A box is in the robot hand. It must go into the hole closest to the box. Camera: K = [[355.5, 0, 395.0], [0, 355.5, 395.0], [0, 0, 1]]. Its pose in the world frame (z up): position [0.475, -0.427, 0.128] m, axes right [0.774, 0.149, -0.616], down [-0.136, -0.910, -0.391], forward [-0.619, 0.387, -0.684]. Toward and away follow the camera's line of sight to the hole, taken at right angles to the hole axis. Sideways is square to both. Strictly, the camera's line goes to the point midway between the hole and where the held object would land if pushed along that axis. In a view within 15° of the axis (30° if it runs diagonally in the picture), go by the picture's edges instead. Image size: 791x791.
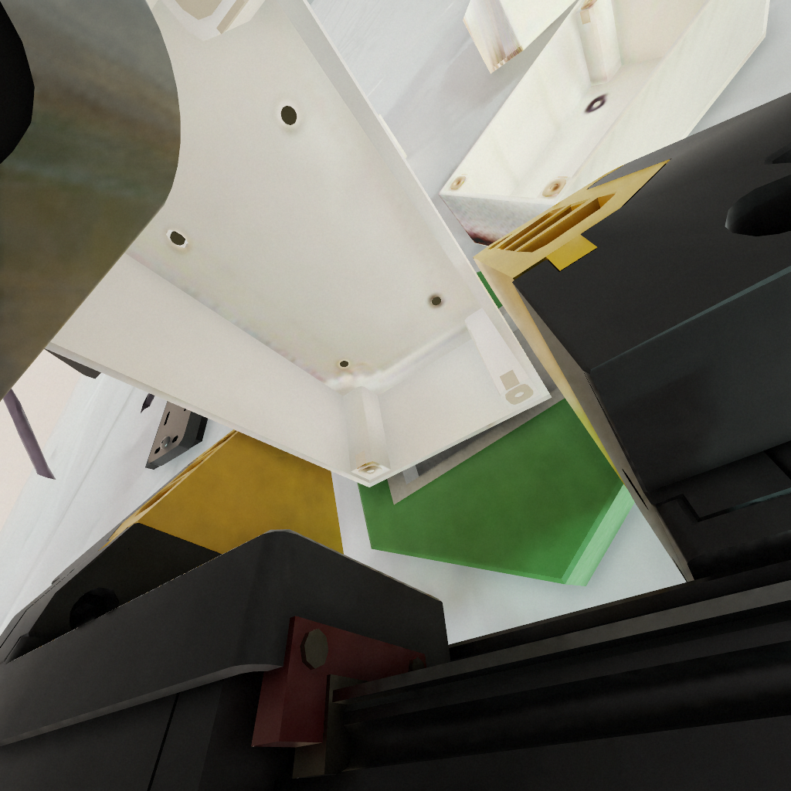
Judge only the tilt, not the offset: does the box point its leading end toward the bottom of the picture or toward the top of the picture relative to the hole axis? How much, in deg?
down, 3°
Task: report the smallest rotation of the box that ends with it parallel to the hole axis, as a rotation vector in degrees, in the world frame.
[1, -3, 0]
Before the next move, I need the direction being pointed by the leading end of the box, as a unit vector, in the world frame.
[-0.05, -0.03, -1.00]
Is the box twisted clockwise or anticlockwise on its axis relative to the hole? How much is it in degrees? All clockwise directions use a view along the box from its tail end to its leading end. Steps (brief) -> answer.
Across its leading end, its midline runs from [363, 444] to [526, 353]
Matched to the hole, that would run from [364, 451] to [522, 346]
So it's rolled about 6° clockwise
So: clockwise, 6°
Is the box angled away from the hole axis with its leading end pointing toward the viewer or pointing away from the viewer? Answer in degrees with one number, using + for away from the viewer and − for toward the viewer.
1
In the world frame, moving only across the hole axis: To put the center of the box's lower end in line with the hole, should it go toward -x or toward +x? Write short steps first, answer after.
Move toward the bottom of the picture ≈ -8.8 mm, along [-0.63, -0.78, 0.00]
Move away from the viewer ≈ 1.5 mm, along [-0.78, 0.63, 0.00]
x: -8.8 × -0.63 + 1.5 × -0.78 = 4.4 mm
So: +x
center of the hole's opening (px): [463, 393]
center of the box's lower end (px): [436, 403]
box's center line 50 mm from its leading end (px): [339, 323]
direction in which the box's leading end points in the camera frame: [0.57, 0.42, 0.70]
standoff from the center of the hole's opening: 10.2 mm
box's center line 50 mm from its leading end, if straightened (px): [331, 329]
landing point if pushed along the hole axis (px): [451, 413]
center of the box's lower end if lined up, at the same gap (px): [449, 381]
